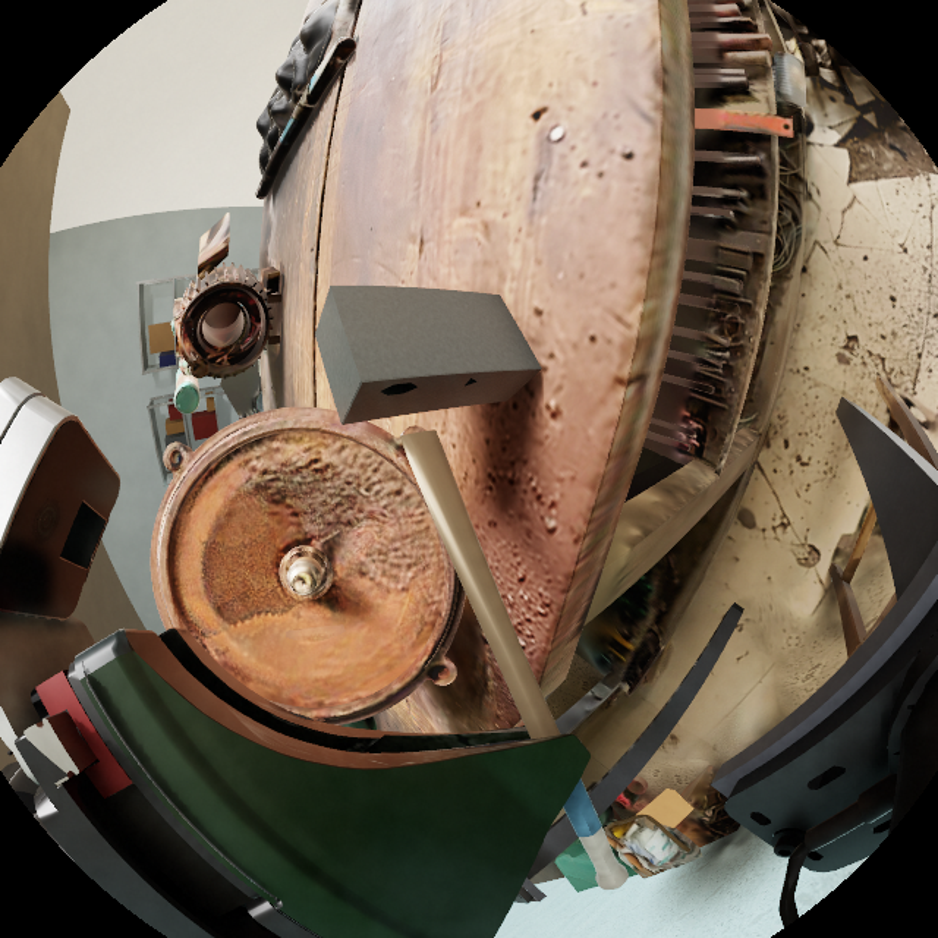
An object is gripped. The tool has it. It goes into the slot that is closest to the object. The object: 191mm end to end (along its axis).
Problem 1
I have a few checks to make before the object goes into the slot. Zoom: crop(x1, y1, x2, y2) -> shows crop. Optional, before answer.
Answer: crop(300, 330, 550, 580)
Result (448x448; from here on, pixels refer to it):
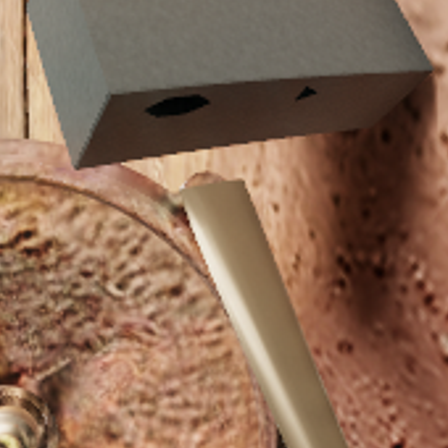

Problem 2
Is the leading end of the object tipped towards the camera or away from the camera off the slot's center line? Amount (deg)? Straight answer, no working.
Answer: 0°

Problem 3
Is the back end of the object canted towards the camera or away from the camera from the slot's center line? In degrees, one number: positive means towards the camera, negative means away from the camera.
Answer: 0

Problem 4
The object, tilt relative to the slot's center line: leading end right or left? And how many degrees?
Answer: 0°

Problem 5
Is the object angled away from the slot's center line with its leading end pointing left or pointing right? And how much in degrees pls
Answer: 0°

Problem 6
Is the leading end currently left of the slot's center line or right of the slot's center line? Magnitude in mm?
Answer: right, 0.4 mm

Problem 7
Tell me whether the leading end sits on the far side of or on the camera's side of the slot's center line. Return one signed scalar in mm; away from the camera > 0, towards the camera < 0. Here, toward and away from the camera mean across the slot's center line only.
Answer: 3.0

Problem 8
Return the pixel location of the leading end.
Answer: (211, 183)

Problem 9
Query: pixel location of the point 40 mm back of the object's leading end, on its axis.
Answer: (300, 403)

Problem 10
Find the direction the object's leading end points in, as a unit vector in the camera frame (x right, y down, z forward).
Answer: [-0.38, -0.90, 0.20]

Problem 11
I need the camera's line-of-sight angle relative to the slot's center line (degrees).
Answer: 63°

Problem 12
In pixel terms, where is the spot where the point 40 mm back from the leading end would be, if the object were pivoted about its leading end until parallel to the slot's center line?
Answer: (302, 402)

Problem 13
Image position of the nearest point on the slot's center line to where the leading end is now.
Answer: (206, 179)

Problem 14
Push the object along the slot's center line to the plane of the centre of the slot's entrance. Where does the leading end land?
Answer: (182, 112)
